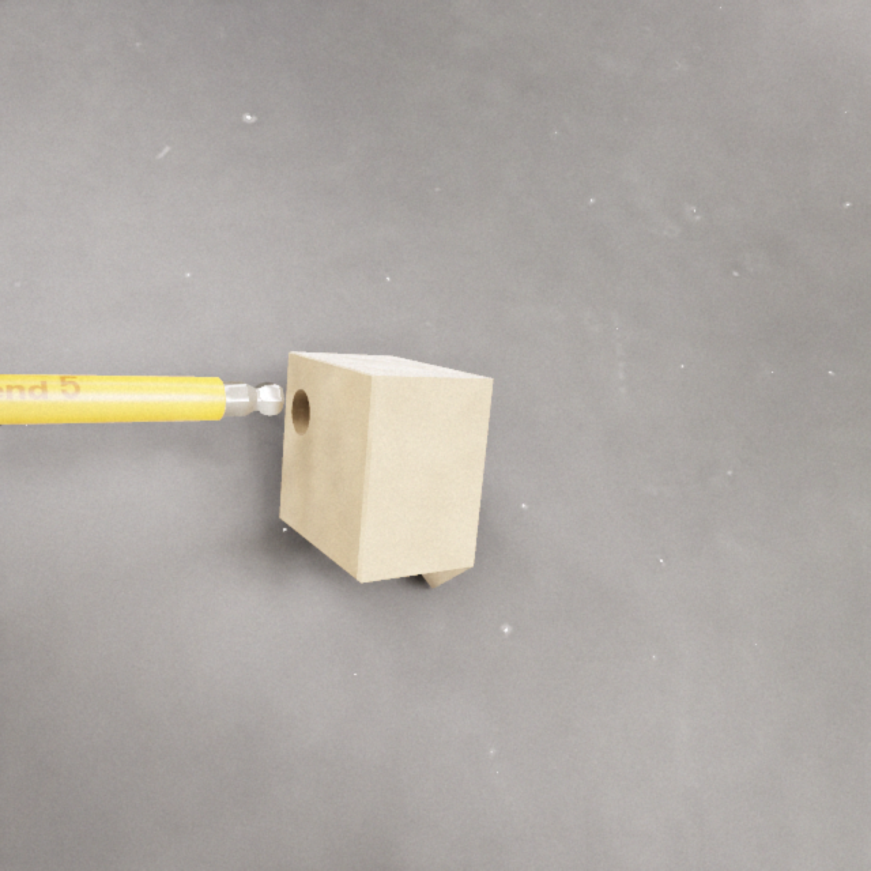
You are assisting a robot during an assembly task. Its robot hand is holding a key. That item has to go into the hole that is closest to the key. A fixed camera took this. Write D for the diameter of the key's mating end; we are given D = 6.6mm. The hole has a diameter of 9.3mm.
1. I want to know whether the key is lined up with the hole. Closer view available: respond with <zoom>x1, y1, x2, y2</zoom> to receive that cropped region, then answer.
<zoom>100, 270, 380, 550</zoom>
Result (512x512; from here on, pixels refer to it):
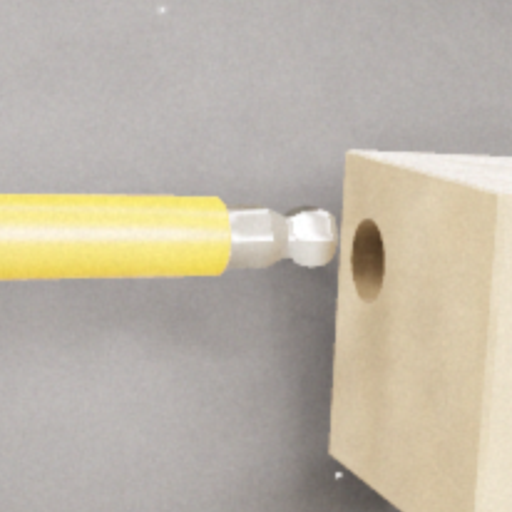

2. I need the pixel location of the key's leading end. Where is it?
(329, 235)

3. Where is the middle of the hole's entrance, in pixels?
(367, 261)

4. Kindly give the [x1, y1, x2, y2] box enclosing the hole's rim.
[351, 218, 384, 303]

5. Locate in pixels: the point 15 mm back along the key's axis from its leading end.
(182, 236)

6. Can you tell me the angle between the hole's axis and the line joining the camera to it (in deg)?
67.3

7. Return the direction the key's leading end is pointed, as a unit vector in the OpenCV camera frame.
[0.83, -0.03, 0.56]

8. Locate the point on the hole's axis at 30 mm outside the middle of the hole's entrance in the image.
(72, 262)

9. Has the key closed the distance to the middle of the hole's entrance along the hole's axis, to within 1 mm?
No

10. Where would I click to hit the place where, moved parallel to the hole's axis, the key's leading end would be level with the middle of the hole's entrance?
(382, 236)

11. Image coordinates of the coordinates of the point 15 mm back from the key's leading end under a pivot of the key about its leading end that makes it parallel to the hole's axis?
(182, 234)

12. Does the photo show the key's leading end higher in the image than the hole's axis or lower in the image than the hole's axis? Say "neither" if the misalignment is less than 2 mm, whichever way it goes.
Higher

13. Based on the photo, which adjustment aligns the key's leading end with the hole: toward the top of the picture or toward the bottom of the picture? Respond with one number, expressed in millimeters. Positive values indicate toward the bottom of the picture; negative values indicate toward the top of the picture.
2.6

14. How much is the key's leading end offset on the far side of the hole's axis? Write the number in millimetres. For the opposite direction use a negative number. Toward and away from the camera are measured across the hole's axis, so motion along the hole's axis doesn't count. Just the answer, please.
-4.0

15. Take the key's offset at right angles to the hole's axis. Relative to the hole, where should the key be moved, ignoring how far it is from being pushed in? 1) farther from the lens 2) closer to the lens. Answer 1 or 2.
1

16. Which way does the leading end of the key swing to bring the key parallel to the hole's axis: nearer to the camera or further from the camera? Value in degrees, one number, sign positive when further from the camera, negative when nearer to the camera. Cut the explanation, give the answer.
-1.1
